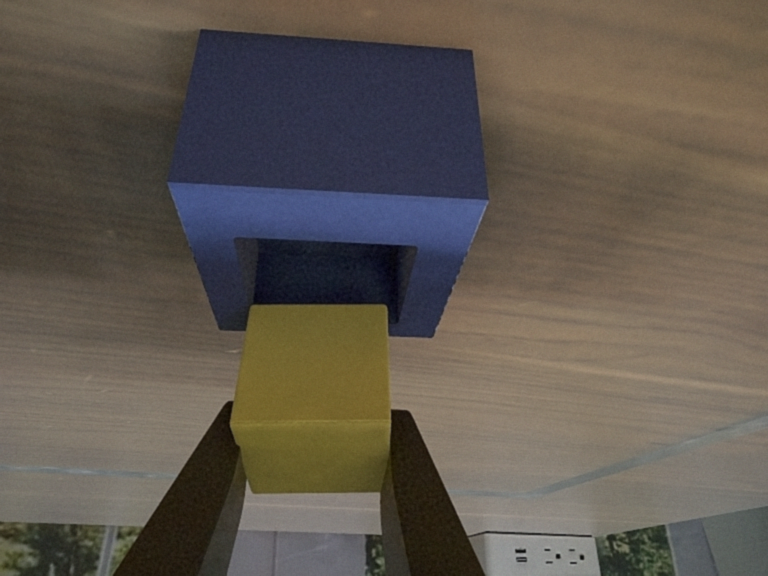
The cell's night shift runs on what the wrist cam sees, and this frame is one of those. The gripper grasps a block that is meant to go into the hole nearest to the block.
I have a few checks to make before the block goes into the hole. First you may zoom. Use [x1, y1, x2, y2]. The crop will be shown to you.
[40, 60, 460, 480]
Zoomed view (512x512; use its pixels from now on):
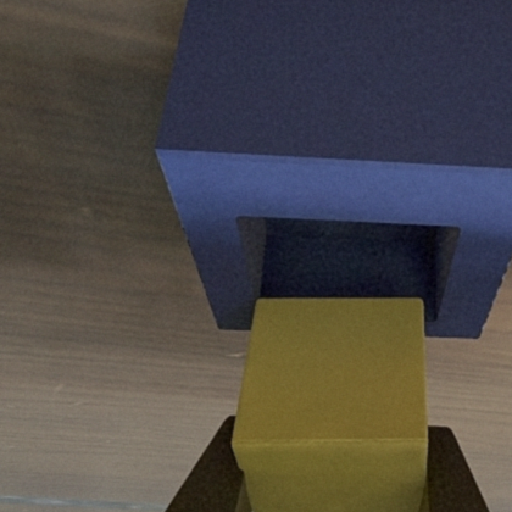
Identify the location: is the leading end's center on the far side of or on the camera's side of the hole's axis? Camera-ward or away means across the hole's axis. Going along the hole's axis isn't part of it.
Far side
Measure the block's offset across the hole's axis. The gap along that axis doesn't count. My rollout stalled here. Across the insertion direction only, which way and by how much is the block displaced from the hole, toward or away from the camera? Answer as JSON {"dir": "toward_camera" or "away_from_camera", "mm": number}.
{"dir": "away_from_camera", "mm": 17.4}
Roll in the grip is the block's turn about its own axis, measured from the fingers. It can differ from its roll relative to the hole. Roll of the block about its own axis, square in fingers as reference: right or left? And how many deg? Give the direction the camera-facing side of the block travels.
Left, 5.2°
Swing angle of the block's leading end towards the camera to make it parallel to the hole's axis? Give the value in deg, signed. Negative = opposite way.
14.4
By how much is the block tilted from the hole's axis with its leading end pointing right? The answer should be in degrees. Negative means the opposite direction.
0.5
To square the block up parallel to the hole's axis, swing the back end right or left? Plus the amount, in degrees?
Right, 0.5°
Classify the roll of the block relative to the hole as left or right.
Left
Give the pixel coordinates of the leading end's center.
[344, 347]
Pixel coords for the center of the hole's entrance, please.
[348, 275]
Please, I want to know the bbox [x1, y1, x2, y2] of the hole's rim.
[234, 215, 461, 322]
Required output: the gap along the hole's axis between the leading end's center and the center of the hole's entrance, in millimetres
3.4 mm
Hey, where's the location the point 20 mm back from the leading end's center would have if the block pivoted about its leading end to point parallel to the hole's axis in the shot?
[337, 473]
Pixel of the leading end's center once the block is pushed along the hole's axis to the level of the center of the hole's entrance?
[345, 327]
